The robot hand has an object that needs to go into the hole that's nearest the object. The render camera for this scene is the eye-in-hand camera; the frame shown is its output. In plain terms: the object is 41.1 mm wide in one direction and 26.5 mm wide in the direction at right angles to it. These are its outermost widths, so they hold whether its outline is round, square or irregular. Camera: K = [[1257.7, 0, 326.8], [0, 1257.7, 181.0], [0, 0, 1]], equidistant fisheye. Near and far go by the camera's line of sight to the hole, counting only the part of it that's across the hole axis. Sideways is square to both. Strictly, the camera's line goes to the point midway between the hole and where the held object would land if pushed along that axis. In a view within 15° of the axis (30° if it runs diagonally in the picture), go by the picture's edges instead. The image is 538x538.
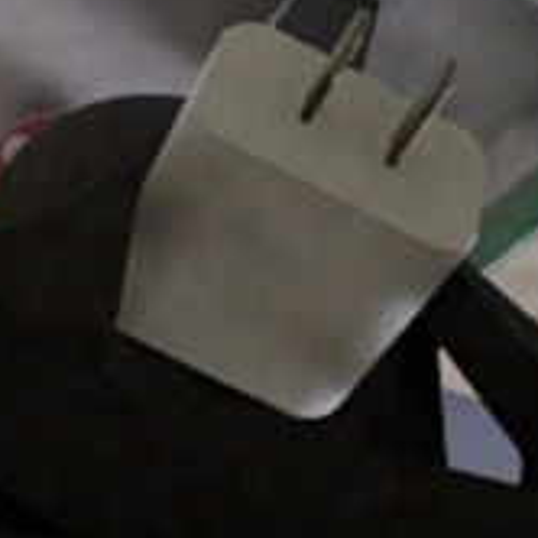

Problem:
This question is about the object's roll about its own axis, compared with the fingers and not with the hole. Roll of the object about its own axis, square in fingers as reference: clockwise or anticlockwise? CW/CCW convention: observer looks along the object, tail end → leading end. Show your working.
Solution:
Across its leading end, its midline runs from (107, 253) to (346, 371)
Square in the fingers, that would run from (102, 269) to (348, 354)
So it's rolled about 9° clockwise
So: clockwise
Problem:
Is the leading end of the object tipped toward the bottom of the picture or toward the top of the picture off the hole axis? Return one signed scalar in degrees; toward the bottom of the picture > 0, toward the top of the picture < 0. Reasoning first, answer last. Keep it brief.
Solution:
Leading end at (228, 313)
50 mm back along its center line: (377, 90)
If it were straight, that would be at (402, 167)
The difference has a component of 76.4 px toward the top of the picture
At about 8.01 px/mm, that's 76.4 / 8.01 = 9.5 mm
Its tail end leans asin(9.5 / 50) = 11° that way, so its leading end points toward the bottom of the picture
So: 11
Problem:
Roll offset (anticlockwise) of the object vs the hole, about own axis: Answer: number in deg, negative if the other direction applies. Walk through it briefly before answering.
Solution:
Across its leading end, its midline runs from (107, 253) to (346, 371)
Matched to the hole, that would run from (108, 252) to (345, 372)
So it's rolled about 0°
So: 0
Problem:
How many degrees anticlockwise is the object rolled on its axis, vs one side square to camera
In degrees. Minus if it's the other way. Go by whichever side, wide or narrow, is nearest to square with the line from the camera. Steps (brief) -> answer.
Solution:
Across its leading end, its midline runs from (107, 253) to (346, 371)
Square to the camera, that would run from (117, 238) to (339, 387)
So it's rolled about 10° anticlockwise
So: 10
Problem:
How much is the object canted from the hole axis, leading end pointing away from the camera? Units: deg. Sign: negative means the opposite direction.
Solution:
-8
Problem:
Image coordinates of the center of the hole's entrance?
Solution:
(205, 301)
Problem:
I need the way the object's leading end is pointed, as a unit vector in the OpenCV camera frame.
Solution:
[-0.43, 0.64, 0.64]
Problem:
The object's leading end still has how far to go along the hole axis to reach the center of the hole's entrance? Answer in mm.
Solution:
5.9 mm
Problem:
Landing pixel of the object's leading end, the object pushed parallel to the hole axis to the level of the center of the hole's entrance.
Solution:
(212, 326)
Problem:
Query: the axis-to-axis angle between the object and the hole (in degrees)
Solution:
14
